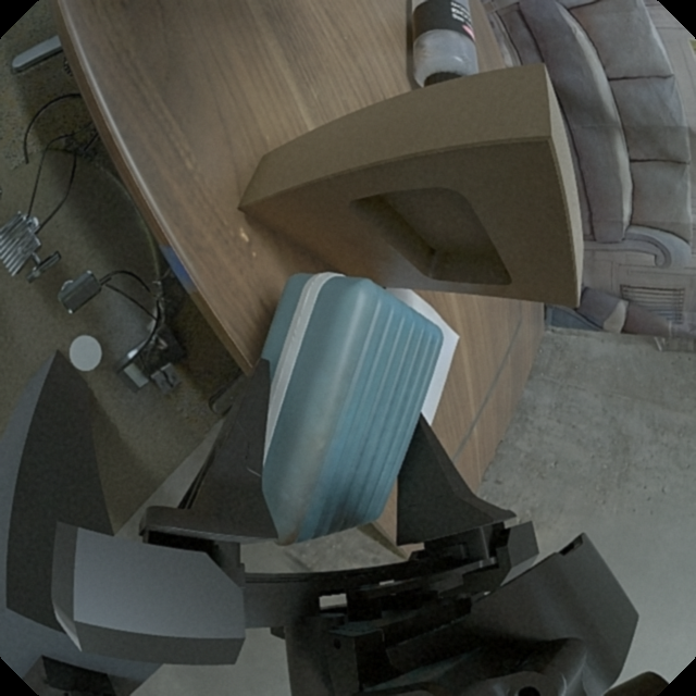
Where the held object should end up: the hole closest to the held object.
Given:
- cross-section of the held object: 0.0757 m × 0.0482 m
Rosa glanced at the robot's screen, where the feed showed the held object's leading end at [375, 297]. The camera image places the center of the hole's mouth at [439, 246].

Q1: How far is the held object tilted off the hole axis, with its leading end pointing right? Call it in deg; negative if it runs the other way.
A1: 1

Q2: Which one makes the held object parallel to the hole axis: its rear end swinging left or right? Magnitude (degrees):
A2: 1 degree right

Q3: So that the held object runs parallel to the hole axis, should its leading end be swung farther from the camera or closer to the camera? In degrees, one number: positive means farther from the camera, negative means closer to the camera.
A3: 2

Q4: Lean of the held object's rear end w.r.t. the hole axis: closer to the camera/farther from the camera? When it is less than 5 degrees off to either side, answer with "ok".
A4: ok

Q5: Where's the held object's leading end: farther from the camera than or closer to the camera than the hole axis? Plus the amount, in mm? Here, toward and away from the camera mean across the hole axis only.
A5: 18.6 mm farther

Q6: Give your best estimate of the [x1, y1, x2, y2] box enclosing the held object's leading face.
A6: [300, 268, 440, 324]

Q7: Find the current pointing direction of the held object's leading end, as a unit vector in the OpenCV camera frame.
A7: [0.31, -0.95, 0.03]

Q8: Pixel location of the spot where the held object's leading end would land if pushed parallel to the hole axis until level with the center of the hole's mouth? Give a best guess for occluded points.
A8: [390, 249]

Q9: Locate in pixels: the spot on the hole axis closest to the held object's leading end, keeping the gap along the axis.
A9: [425, 300]

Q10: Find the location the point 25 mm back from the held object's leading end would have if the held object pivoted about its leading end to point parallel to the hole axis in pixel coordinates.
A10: [360, 348]

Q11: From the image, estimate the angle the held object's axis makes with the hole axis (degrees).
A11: 3
